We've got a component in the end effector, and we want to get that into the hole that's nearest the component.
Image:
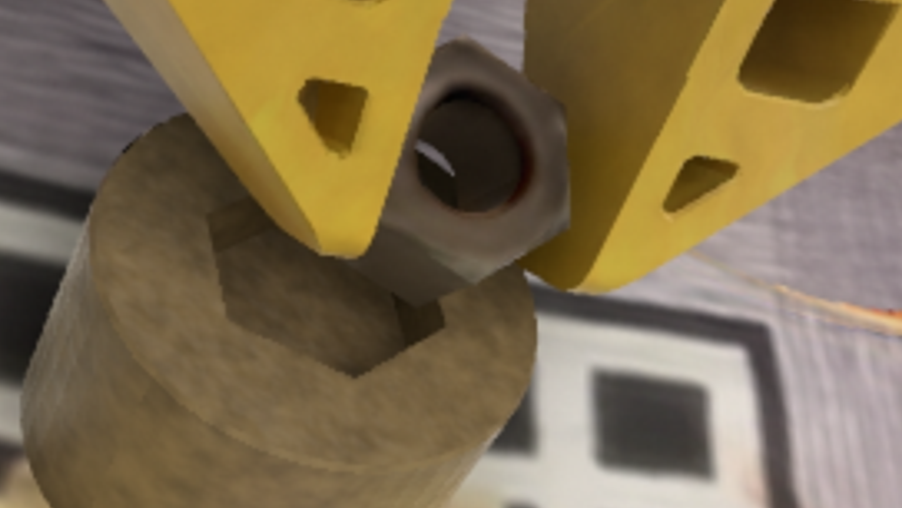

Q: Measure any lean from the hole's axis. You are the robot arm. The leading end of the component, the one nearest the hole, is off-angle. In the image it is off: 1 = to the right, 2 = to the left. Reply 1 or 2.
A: 2
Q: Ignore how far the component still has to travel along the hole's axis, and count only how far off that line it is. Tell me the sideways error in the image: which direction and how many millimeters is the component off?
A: Right, 2.6 mm
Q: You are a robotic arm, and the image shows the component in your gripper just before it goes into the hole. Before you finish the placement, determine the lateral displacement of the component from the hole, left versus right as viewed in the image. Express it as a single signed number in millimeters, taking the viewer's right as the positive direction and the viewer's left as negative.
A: +2.6 mm
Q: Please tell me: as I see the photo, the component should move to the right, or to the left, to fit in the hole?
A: To the left
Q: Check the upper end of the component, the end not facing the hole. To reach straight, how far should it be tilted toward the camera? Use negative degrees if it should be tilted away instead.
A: -23°
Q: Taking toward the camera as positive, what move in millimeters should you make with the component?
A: 8.3 mm
